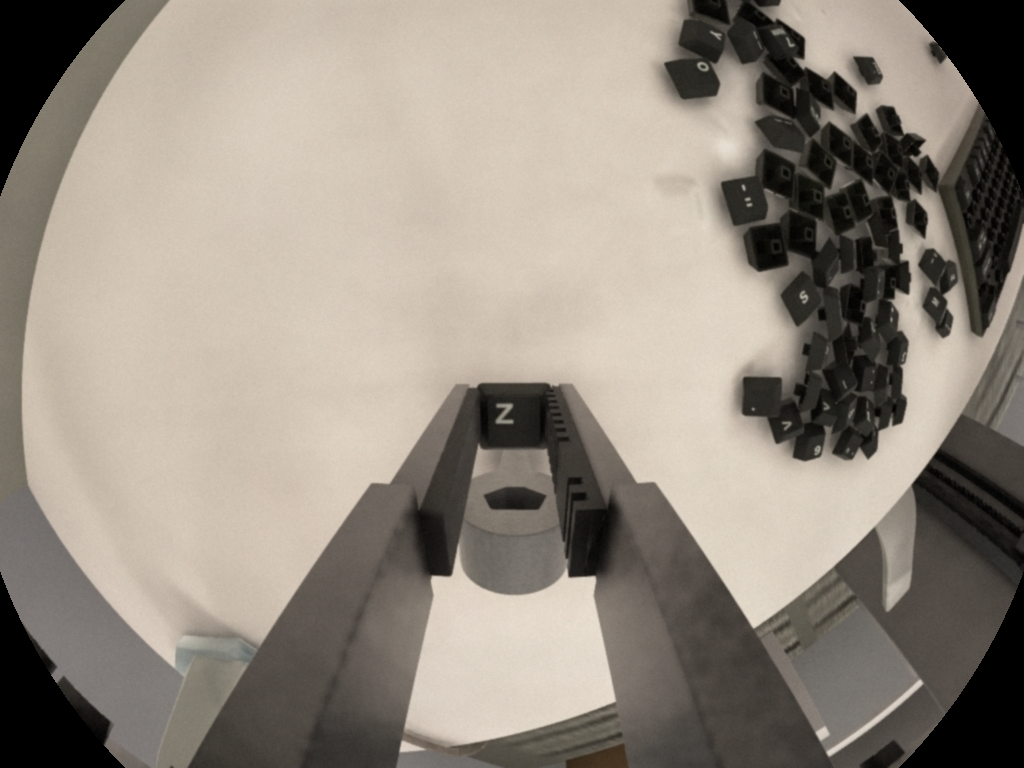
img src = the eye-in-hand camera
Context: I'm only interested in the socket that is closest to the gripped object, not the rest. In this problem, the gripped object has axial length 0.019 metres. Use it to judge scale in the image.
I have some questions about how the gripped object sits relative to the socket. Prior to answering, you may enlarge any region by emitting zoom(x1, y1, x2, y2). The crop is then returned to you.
zoom(390, 320, 650, 580)
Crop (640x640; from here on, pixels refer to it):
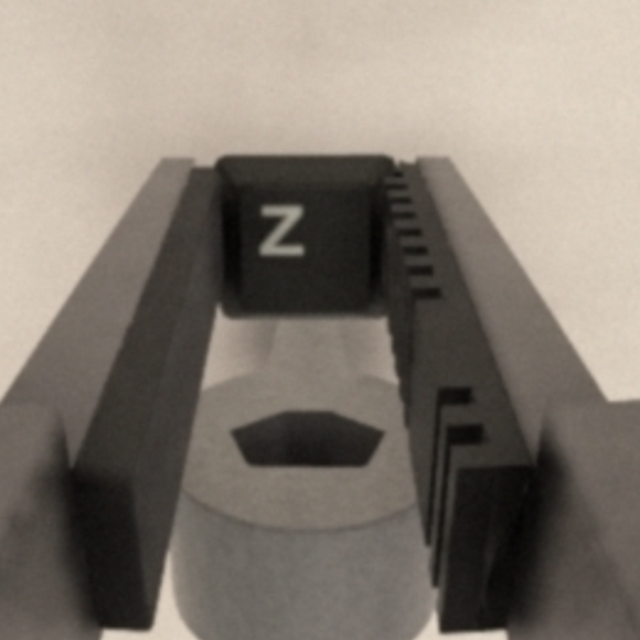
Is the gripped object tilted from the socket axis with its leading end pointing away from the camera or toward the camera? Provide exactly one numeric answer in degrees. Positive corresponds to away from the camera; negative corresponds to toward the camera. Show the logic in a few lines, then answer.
Leading end at (306, 325)
10 mm back along its center line: (305, 238)
If it were straight, that would be at (306, 238)
The difference has a component of 0.3 px toward the camera
At about 3.62 px/mm, that's 0.3 / 3.62 = 0.1 mm
Its tail end leans asin(0.1 / 10) = 1° that way, so its leading end points away from the camera
=> 1
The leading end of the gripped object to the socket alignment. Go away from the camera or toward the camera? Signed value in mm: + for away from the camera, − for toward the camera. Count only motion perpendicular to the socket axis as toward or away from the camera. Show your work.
Leading end at (306, 325), socket at (307, 437)
Gap along the axis ≈ 18.9 mm
Pushed straight in, it lands at (304, 469)
Its miss has a component of 31.7 px toward the camera
Scale that way ≈ 4.77 px/mm
Offset = 31.7 / 4.77 = 6.6 mm
=> 6.6
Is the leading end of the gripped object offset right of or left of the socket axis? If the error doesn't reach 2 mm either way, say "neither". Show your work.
Leading end at (306, 325), socket at (307, 437)
Gap along the axis ≈ 18.9 mm
Pushed straight in, it lands at (304, 469)
Its miss has a component of 2.5 px left
Scale that way ≈ 8.47 px/mm
Offset = 2.5 / 8.47 = 0.3 mm
=> neither
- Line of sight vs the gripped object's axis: 62°
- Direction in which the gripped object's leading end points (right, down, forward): [0.01, 0.96, 0.29]
